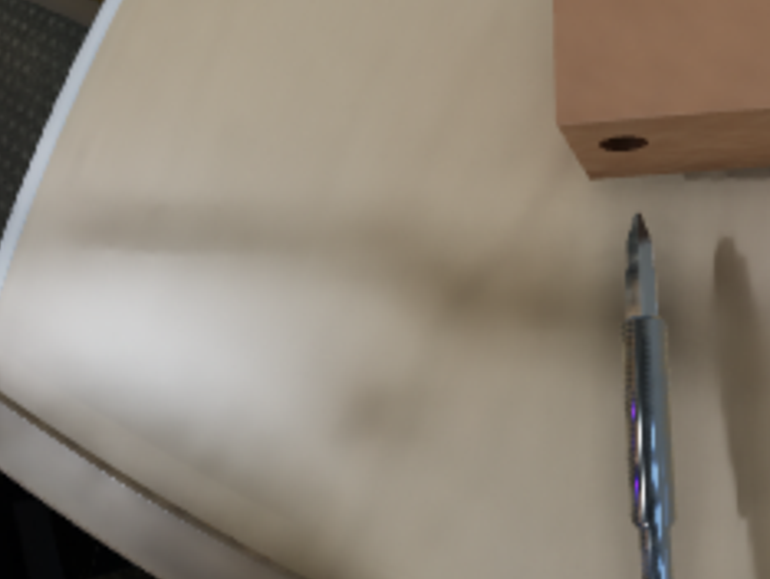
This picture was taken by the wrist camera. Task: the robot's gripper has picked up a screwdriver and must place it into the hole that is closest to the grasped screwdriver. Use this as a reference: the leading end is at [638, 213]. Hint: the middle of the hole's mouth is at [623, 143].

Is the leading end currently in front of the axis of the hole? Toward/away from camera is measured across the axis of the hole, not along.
No
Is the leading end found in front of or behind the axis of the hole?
Behind
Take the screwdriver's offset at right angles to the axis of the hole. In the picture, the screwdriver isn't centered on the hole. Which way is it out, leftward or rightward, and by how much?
Rightward, 2.1 mm
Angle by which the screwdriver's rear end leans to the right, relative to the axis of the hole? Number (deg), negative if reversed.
-0.9
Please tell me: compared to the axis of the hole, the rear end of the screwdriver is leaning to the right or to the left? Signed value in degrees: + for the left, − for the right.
+0.9
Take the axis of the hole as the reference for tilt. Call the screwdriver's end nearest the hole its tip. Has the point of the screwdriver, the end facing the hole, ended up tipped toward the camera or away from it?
Away from it
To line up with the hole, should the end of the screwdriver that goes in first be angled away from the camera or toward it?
toward
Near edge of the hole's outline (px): [622, 136]
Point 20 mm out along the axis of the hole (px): [628, 242]
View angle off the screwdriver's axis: 71.9 deg
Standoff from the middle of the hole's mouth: 13.4 mm
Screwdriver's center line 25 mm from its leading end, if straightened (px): [645, 338]
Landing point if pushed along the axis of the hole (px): [634, 149]
